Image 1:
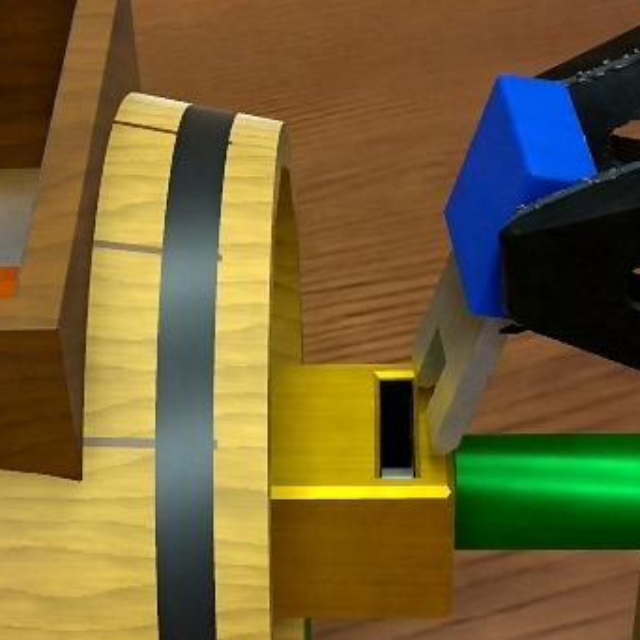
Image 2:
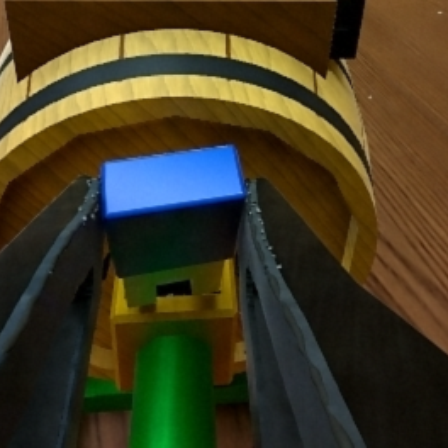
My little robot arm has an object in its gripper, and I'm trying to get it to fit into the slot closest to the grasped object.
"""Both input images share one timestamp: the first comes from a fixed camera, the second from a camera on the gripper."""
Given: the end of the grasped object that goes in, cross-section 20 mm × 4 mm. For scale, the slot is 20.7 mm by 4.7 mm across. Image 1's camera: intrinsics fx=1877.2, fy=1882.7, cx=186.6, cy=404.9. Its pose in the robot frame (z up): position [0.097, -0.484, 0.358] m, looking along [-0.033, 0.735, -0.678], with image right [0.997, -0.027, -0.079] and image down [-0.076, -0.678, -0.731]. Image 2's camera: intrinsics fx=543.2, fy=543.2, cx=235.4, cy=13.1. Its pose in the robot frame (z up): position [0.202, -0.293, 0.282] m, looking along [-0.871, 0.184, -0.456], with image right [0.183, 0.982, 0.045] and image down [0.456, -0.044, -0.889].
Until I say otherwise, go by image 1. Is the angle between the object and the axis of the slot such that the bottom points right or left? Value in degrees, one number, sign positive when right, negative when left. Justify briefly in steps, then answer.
Bottom at (427, 411)
50 mm back along its center line: (547, 129)
If it were straight, that would be at (431, 120)
The difference has a component of 117.3 px right
At about 8.04 px/mm, that's 117.3 / 8.04 = 14.6 mm
Its top leans asin(14.6 / 50) = 17° that way, so its bottom points left
=> -17
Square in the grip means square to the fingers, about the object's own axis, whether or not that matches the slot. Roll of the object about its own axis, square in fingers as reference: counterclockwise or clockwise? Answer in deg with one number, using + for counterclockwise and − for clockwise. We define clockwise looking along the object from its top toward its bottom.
+10
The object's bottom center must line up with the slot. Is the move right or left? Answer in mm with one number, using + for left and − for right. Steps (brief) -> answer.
Bottom at (427, 411), slot at (396, 422)
Gap along the axis ≈ 2.4 mm
Pushed straight in, it lands at (427, 423)
Its miss has a component of 31.1 px right
Scale that way ≈ 6.95 px/mm
Offset = 31.1 / 6.95 = 4.5 mm
=> +4.5
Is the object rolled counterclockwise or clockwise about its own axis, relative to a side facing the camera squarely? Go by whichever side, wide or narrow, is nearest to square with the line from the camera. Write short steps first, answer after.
Across its bottom, its midline runs from (417, 409) to (437, 412)
Square to the camera, that would run from (418, 407) to (437, 415)
So it's rolled about 24° counterclockwise
=> counterclockwise
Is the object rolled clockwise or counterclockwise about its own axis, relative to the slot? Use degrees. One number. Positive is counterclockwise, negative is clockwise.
+7
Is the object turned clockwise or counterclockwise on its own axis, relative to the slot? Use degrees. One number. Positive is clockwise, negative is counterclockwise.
-7
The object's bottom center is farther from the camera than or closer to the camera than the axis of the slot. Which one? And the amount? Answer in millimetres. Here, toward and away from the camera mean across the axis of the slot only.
0.1 mm closer
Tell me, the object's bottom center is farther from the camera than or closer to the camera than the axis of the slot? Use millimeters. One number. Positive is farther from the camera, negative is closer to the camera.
-0.1
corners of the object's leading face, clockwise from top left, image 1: (408, 364), (427, 367), (448, 459), (427, 457)
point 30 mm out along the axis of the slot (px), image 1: (395, 260)
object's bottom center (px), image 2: (173, 294)
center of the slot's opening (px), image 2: (174, 283)
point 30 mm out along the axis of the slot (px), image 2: (174, 186)
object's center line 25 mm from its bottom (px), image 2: (173, 247)
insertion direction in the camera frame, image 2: [-0.05, 0.89, 0.46]
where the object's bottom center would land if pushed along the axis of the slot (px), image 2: (173, 301)
